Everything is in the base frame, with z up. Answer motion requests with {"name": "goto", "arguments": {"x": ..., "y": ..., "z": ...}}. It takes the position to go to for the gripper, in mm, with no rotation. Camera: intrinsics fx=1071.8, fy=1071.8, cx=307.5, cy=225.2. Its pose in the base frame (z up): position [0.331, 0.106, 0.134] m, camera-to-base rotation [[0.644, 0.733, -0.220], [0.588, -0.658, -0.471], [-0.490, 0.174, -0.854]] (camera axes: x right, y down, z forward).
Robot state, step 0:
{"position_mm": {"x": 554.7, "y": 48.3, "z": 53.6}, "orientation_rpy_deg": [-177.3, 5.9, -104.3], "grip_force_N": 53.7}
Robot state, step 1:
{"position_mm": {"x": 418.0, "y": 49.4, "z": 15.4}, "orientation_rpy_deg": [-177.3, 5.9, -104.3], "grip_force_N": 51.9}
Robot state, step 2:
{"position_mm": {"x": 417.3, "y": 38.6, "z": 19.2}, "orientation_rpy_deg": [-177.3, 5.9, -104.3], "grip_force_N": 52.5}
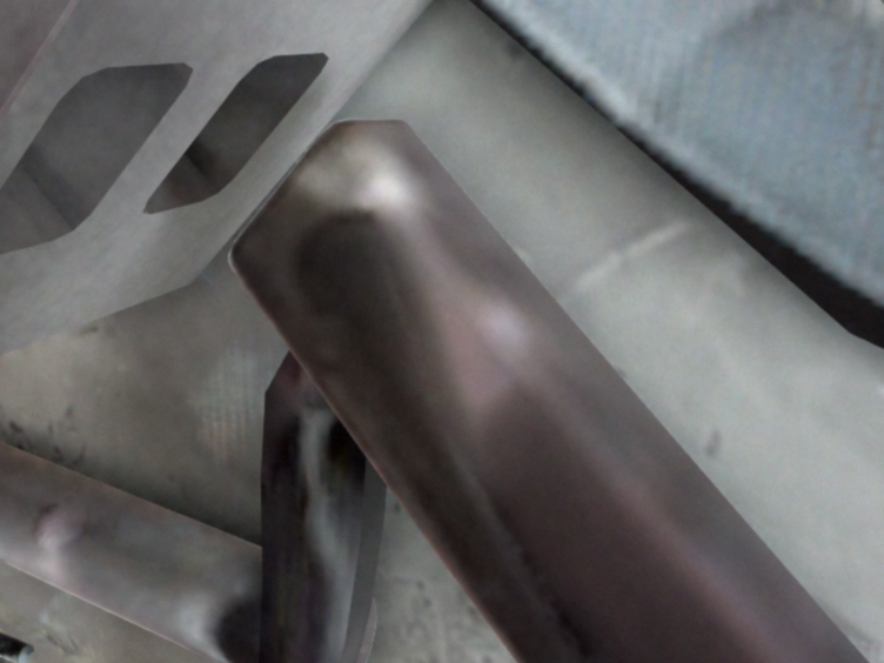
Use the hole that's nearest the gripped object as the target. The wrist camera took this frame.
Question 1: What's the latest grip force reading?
52.5 N
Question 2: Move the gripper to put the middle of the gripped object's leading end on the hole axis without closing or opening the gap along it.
{"name": "goto", "arguments": {"x": 417.3, "y": 36.6, "z": 22.8}}
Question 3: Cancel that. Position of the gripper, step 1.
{"x": 418.0, "y": 49.4, "z": 15.4}
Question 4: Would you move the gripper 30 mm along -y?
{"name": "goto", "arguments": {"x": 417.3, "y": 8.6, "z": 19.2}}
